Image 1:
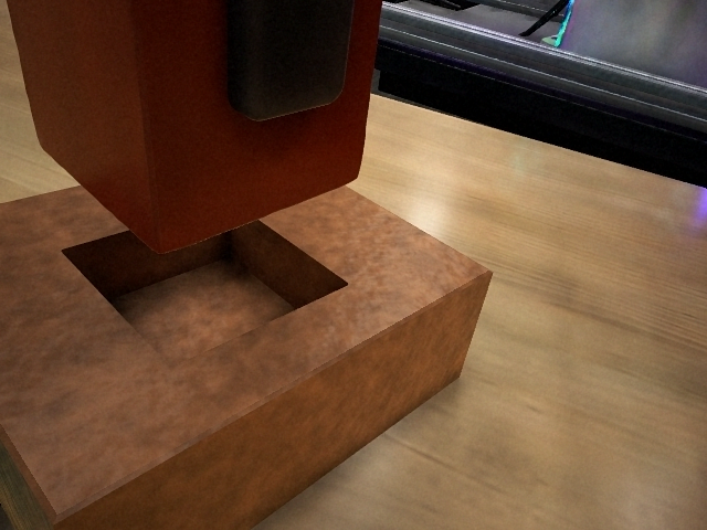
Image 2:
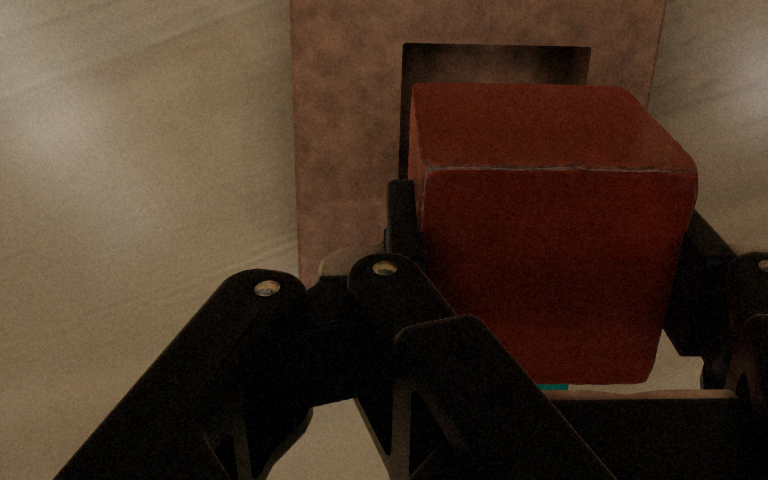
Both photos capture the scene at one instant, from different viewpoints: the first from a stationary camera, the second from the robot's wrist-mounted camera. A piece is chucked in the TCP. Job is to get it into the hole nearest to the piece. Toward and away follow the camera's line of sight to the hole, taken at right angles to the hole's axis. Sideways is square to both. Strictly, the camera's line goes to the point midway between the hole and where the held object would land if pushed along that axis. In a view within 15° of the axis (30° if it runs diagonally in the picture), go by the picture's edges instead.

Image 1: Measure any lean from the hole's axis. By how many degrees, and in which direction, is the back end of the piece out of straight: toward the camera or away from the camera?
3.2°, toward the camera
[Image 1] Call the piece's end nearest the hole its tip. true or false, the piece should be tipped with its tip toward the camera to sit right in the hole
true
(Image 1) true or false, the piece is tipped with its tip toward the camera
false
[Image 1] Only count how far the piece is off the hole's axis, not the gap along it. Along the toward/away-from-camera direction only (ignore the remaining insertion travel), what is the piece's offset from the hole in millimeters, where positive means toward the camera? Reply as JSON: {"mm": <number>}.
{"mm": 2.4}
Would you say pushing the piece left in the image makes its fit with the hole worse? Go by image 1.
Yes
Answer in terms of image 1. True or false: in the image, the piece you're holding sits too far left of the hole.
True
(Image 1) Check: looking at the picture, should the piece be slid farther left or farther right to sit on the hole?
Farther right
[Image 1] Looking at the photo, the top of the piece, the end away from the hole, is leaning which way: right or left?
left
